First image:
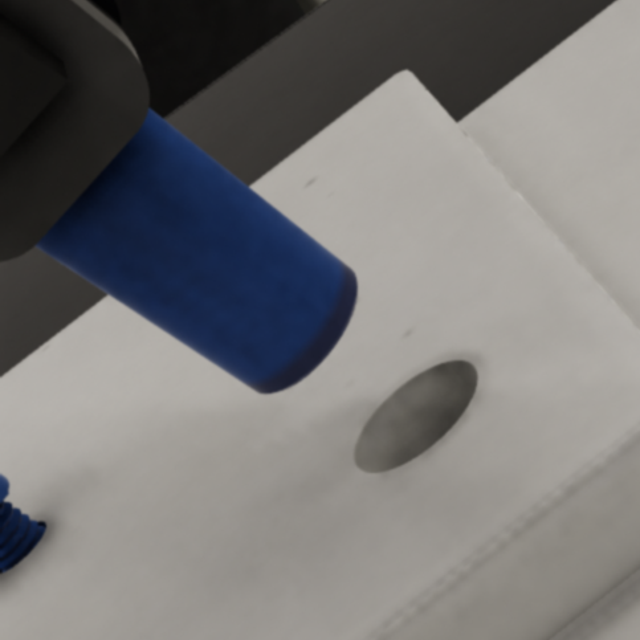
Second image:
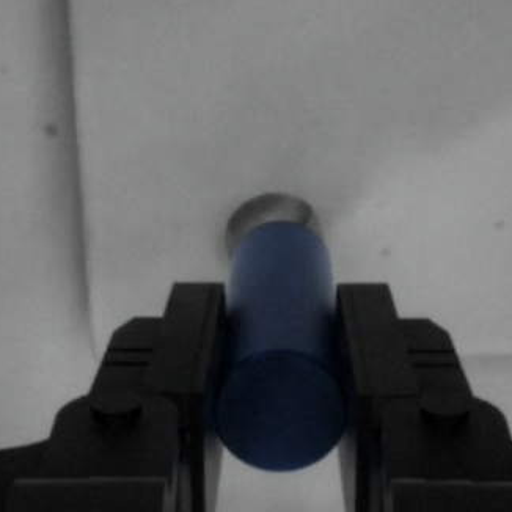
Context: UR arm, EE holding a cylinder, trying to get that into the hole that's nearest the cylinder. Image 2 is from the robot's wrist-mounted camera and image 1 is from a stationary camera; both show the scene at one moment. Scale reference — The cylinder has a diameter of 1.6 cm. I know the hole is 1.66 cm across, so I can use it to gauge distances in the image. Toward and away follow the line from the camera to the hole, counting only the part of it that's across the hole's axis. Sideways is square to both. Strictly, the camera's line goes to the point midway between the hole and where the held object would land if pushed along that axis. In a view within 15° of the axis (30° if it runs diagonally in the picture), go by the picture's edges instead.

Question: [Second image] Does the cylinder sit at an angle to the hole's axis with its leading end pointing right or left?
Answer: Right
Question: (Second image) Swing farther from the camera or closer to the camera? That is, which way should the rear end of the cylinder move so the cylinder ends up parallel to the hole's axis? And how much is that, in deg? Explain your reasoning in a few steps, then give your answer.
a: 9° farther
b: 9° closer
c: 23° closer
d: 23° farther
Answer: Leading end at (281, 267)
50 mm back along its center line: (280, 412)
If it were straight, that would be at (319, 465)
The difference has a component of 55.2 px closer to the camera
At about 6.88 px/mm, that's 55.2 / 6.88 = 8.0 mm
Its rear end leans asin(8.0 / 50) = 9° that way, so its leading end points farther from the camera
So: a
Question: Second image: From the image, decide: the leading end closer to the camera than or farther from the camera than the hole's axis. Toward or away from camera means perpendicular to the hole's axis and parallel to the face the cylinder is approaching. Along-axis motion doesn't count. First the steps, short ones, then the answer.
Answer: The second image: leading end at (281, 267), hole at (274, 238)
The first image: leading end at (306, 331), hole at (414, 414)
Let g be the gap along the axis, d the offset away from the second image's camera, and s the offset to the right in the second image
s ≈ 0.3 mm
In the second image it looks 4.7 mm out along the axis: 0.46 g + 0.89 d = 4.7
In the first image it looks 13.0 mm out along the axis: 0.91 g + 0.01 d + 0.41 s = 13.0
Solving: g = 14.2 mm, d = -2.0 mm
So: Closer
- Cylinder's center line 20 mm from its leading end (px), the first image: (123, 199)
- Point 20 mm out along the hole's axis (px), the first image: (278, 276)
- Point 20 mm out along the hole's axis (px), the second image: (285, 296)
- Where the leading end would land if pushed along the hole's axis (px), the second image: (273, 228)
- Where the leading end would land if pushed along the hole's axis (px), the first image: (400, 425)
